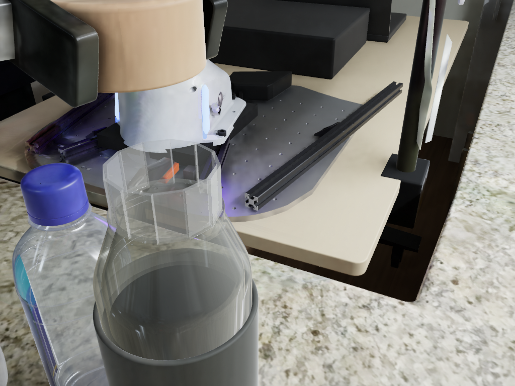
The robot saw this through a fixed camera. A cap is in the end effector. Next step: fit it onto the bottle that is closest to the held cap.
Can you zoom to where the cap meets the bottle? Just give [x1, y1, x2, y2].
[0, 0, 300, 300]
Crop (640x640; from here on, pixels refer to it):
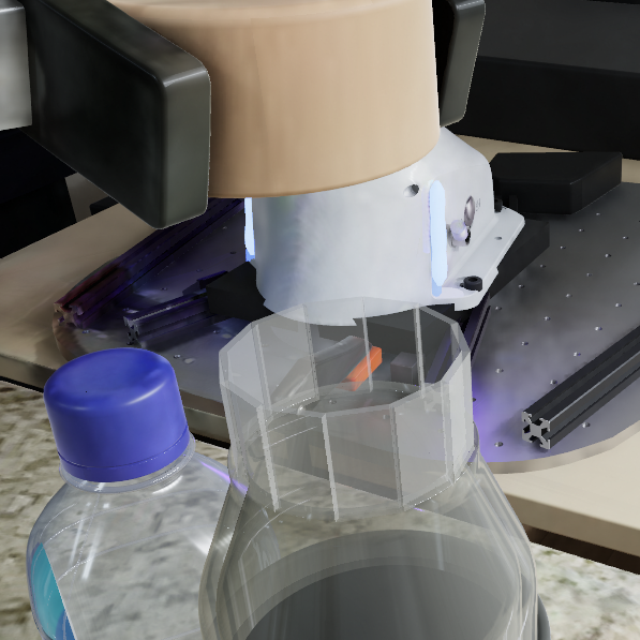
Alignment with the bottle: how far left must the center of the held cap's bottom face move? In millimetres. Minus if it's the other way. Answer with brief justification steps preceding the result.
Lower end at [281, 144], bottle at [344, 350]
Gap along the axis ≈ 33.9 mm
Pushed straight on, it lands at [309, 347]
Its miss has a component of 34.8 px left
Scale that way ≈ 6.24 px/mm
Offset = 34.8 / 6.24 = 5.6 mm
So: -5.6
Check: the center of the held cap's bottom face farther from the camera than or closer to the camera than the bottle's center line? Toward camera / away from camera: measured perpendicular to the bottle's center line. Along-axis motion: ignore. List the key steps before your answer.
Lower end at [281, 144], bottle at [344, 350]
Gap along the axis ≈ 33.9 mm
Pushed straight on, it lands at [309, 347]
Its miss has a component of 6.9 px farther from the camera
Scale that way ≈ 2.89 px/mm
Offset = 6.9 / 2.89 = 2.4 mm
So: Farther
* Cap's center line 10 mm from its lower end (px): [271, 75]
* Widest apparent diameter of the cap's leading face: 327 px
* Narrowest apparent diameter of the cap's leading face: 96 px
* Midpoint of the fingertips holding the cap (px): [352, 113]
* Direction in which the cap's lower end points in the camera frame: [0.01, 0.85, 0.52]
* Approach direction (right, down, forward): [0.00, 0.85, 0.53]
